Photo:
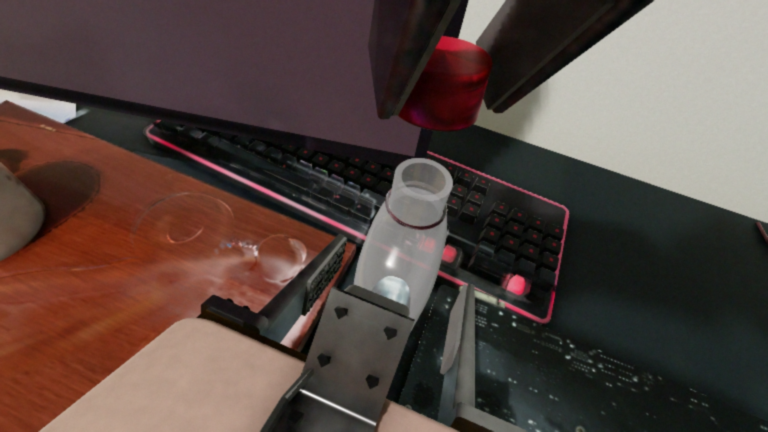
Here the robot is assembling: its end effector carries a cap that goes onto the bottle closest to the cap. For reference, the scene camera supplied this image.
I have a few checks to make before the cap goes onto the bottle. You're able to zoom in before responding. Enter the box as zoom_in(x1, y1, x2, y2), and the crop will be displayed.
zoom_in(260, 20, 510, 270)
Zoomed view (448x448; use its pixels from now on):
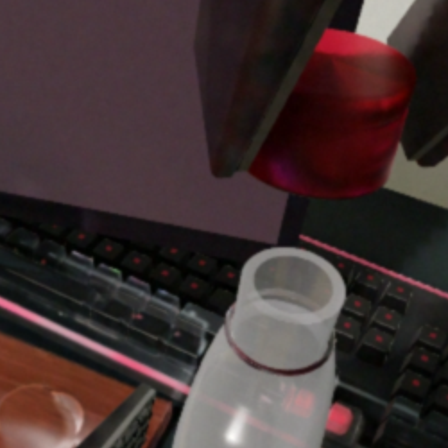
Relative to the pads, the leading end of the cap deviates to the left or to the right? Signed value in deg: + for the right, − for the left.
1
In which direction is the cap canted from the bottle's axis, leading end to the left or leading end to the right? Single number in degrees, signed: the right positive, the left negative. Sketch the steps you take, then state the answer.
Leading end at (313, 154)
10 mm back along its center line: (323, 104)
If it were straight, that would be at (326, 106)
The difference has a component of 3.4 px to the left
At about 5.59 px/mm, that's 3.4 / 5.59 = 0.6 mm
Its upper end leans asin(0.6 / 10) = 3° that way, so its leading end points to the right
=> 3
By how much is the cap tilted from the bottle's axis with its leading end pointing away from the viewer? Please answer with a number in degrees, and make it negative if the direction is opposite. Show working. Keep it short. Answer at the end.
Leading end at (313, 154)
10 mm back along its center line: (323, 104)
If it were straight, that would be at (326, 106)
The difference has a component of 1.8 px away from the viewer
At about 2.9 px/mm, that's 1.8 / 2.9 = 0.6 mm
Its upper end leans asin(0.6 / 10) = 3° that way, so its leading end points toward the viewer
=> -3
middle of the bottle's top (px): (293, 283)
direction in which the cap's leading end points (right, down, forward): [-0.07, 0.67, 0.74]
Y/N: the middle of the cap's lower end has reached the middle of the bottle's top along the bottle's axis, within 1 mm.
no
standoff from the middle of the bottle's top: 34.8 mm
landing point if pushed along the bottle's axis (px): (280, 282)
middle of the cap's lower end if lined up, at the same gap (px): (329, 156)
